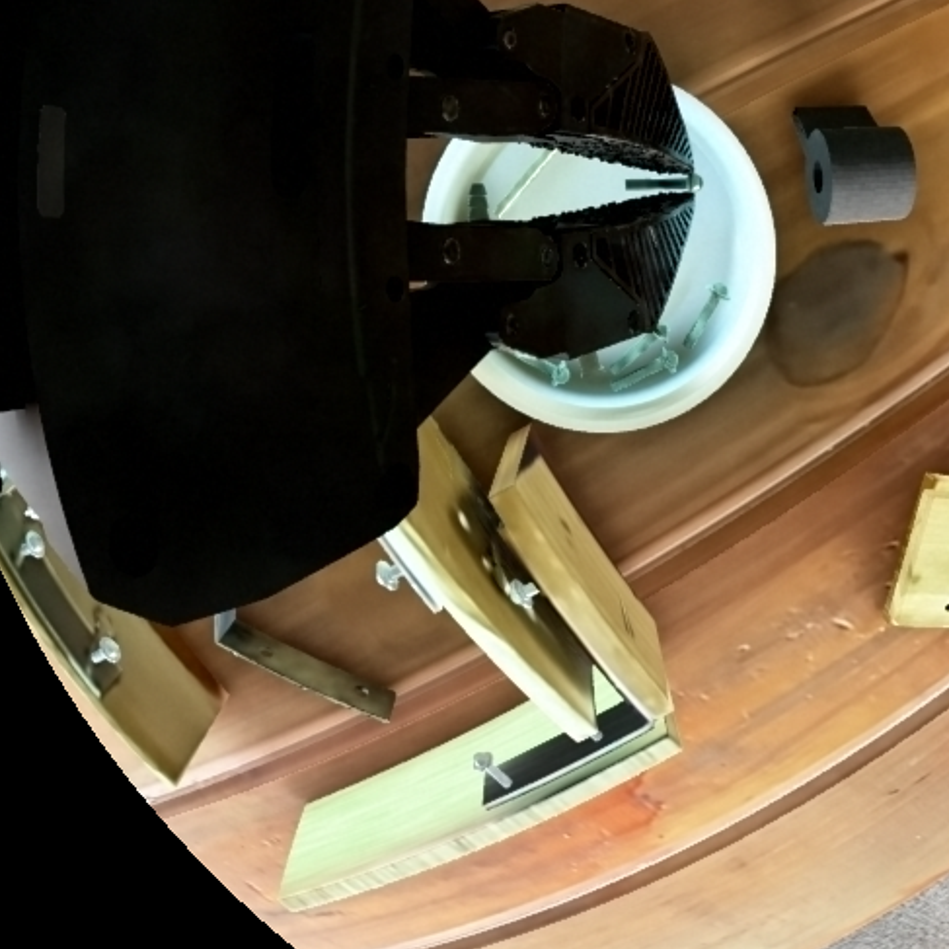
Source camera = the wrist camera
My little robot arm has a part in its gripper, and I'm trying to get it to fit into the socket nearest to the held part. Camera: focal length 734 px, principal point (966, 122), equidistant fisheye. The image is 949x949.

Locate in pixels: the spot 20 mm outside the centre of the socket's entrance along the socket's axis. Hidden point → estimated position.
(748, 180)
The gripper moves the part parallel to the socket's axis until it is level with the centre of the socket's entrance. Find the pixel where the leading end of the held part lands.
(810, 177)
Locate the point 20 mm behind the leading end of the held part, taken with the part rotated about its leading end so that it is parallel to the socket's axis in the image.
(633, 185)
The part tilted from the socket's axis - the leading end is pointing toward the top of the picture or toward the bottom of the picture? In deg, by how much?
Down, 1°
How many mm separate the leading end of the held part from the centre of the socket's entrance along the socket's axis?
31.7 mm
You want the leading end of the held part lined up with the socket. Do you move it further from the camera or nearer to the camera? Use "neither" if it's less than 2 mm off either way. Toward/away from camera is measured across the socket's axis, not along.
Nearer
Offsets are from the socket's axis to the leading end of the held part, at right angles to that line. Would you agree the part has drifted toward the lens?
No
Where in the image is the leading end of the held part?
(703, 182)
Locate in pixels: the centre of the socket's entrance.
(817, 176)
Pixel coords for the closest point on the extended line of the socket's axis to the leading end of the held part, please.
(707, 182)
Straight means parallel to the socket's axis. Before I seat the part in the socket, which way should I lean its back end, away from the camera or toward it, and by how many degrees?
Toward the camera, by 13 degrees.
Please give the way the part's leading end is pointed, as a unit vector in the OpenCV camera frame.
[0.97, -0.03, 0.26]
